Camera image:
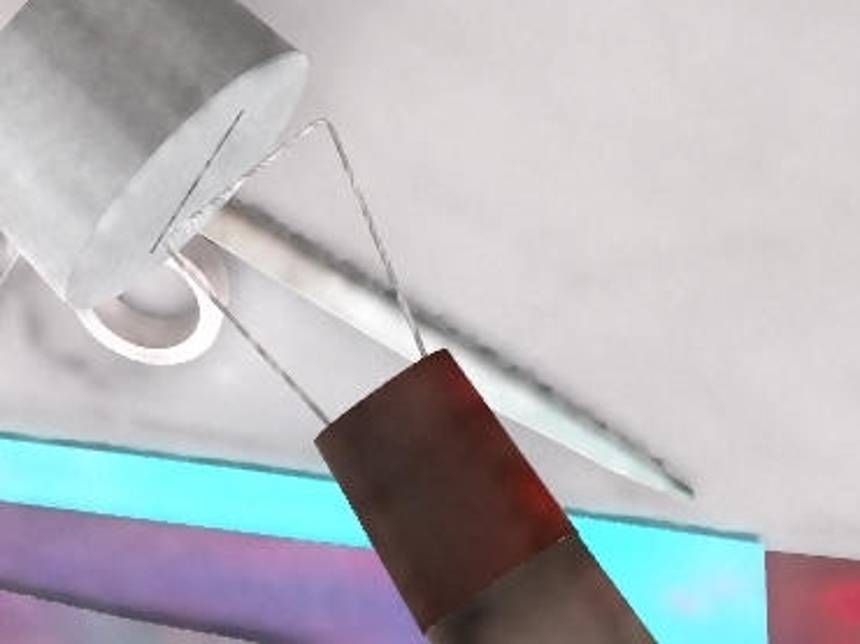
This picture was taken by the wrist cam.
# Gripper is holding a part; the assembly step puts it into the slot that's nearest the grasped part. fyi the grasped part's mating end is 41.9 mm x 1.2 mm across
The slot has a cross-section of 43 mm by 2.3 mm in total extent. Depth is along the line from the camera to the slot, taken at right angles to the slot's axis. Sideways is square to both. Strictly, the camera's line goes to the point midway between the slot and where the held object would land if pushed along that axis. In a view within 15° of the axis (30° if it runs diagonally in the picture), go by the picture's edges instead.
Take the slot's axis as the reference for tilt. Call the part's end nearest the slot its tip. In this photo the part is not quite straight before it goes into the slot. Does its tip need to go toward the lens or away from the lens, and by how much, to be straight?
Toward the lens, 19°
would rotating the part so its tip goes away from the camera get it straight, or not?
no
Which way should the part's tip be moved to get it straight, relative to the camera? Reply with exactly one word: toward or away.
toward
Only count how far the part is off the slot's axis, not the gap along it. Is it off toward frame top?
Yes
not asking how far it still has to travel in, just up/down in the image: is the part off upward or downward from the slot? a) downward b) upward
b
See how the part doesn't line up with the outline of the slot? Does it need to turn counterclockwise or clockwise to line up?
counterclockwise
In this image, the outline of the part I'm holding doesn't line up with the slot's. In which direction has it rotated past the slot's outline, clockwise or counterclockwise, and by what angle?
Clockwise, 30°.
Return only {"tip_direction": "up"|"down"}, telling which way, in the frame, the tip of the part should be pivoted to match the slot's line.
{"tip_direction": "down"}
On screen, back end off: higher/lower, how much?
Lower, 13°
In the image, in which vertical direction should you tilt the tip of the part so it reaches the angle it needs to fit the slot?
Down
